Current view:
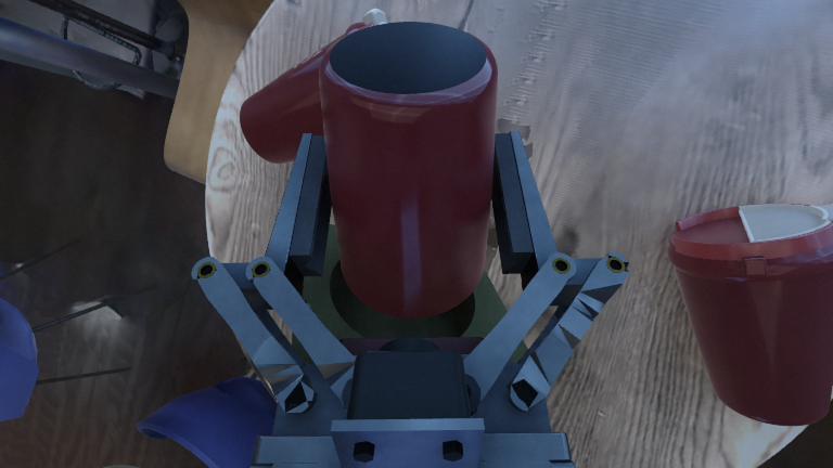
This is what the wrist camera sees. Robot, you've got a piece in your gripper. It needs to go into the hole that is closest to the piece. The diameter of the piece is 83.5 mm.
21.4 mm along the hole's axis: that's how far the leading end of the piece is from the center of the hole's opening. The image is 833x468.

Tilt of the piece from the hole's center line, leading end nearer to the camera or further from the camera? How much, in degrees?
16 degrees further

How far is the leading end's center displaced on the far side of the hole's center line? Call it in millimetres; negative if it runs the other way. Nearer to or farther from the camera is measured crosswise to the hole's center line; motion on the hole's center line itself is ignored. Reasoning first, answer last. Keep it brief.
Leading end at (412, 251), hole at (404, 286)
Gap along the axis ≈ 21.4 mm
Pushed straight in, it lands at (405, 277)
Its miss has a component of 9.0 px further from the camera
Scale that way ≈ 1.15 px/mm
Offset = 9.0 / 1.15 = 7.8 mm
Answer: 7.8

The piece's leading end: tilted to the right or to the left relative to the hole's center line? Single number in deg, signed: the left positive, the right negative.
-10

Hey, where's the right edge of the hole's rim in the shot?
(475, 307)

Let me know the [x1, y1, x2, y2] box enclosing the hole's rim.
[329, 240, 475, 351]

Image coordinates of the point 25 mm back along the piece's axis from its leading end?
(412, 224)

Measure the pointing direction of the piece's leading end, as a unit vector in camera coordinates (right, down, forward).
[0.01, 0.63, 0.78]

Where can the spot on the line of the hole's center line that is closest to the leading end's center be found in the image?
(412, 260)

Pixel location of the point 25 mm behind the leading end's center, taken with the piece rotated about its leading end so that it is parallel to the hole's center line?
(422, 217)

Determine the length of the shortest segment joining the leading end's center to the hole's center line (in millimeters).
7.9

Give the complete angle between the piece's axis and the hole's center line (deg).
19
